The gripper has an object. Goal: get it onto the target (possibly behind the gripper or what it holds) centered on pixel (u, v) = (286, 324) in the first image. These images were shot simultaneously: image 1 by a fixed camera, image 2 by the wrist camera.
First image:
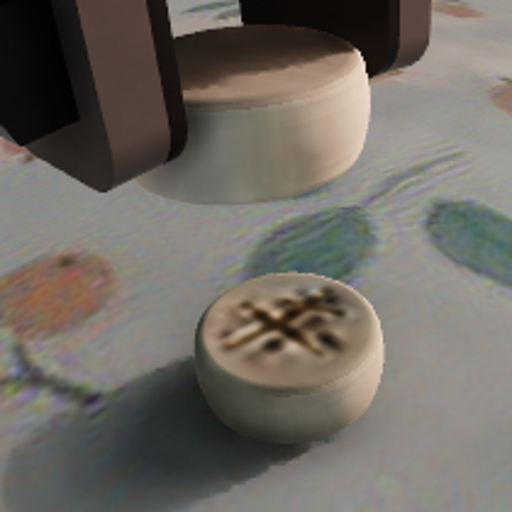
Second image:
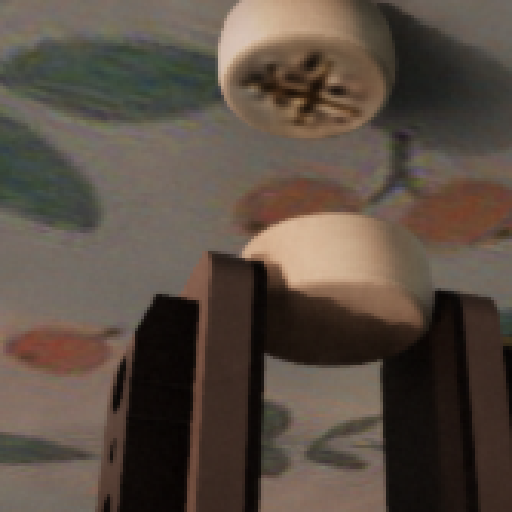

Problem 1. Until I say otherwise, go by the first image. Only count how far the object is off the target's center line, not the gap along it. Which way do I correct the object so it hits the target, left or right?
right
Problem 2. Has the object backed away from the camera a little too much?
No
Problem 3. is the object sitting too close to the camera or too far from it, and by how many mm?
too close to the camera, 2 mm
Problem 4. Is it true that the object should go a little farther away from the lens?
Yes
